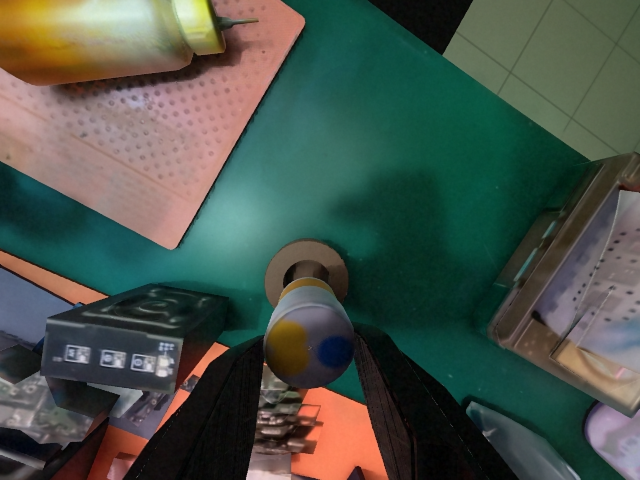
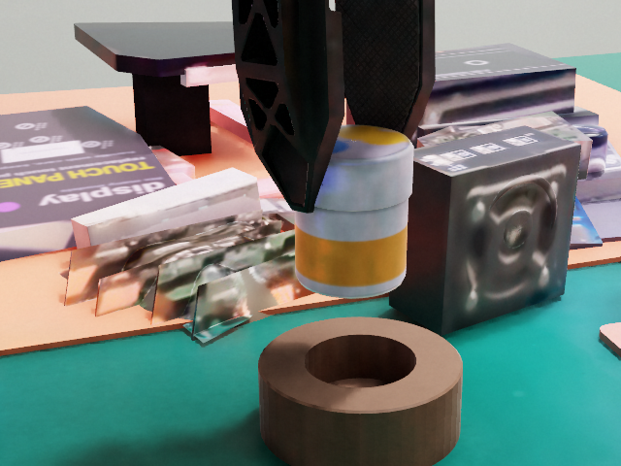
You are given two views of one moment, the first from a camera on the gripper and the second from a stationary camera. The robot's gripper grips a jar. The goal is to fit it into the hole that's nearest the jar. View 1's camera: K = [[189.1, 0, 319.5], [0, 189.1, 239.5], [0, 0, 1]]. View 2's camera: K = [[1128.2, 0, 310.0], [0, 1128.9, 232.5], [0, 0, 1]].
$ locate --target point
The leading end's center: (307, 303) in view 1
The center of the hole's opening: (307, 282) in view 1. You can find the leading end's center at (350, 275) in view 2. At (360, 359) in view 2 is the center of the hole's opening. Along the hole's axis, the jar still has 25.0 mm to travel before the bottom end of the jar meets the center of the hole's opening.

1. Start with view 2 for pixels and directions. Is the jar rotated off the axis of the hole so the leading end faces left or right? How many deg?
Left, 1°

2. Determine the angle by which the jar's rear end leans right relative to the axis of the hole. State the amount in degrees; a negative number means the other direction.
+1
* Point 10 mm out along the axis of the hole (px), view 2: (360, 328)
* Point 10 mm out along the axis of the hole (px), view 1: (307, 287)
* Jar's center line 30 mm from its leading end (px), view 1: (308, 333)
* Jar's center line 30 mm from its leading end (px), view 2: (352, 174)
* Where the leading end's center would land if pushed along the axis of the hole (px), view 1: (307, 287)
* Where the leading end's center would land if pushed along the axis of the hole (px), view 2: (350, 355)

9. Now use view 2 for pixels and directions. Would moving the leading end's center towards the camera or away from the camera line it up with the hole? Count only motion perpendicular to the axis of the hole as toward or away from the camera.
Towards

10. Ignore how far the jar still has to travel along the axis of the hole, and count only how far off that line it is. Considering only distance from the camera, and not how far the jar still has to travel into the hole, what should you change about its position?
Move it closer to the camera

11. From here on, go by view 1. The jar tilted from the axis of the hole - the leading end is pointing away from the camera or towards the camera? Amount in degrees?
Away, 1°

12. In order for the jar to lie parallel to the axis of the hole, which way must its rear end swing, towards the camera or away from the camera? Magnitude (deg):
Away, 1°
